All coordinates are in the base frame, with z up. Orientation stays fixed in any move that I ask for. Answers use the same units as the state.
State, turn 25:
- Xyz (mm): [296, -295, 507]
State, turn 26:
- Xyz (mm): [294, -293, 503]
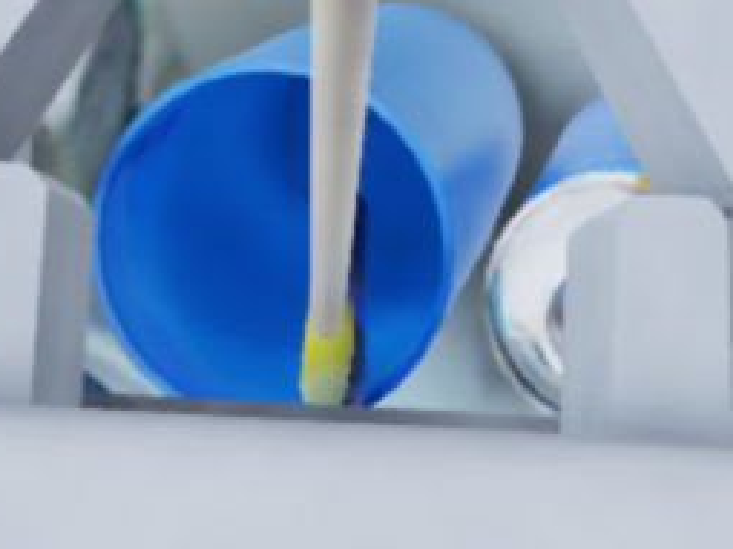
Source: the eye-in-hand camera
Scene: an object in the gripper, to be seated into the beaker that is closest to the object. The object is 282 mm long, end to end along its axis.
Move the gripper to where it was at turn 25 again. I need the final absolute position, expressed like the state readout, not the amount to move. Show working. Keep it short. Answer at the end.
Now at [294, -293, 503]
Move by [2, -2, 4]
x: 294 + 2 = 296
y: -293 - 2 = -295
z: 503 + 4 = 507
Answer: [296, -295, 507]
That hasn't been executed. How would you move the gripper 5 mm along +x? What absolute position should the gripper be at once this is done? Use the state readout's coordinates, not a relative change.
[299, -293, 503]
